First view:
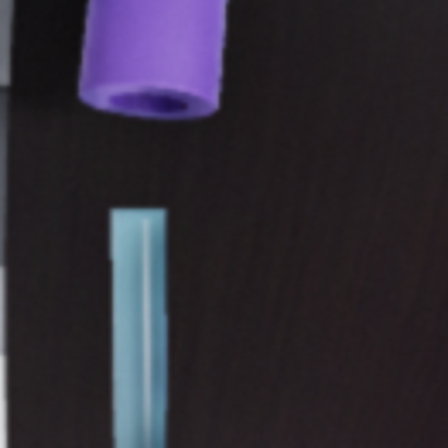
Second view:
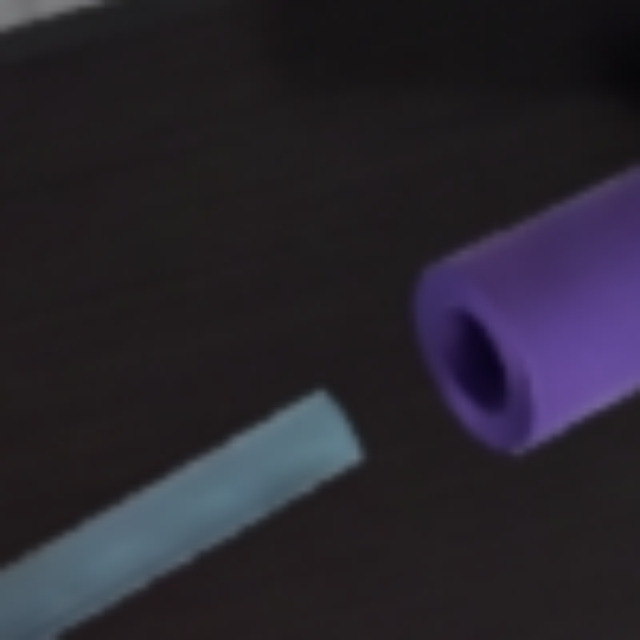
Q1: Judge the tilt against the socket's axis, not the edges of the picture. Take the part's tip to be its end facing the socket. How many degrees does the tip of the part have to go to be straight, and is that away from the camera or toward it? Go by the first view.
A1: 3.7°, away from the camera
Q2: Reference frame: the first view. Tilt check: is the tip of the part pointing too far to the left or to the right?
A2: left
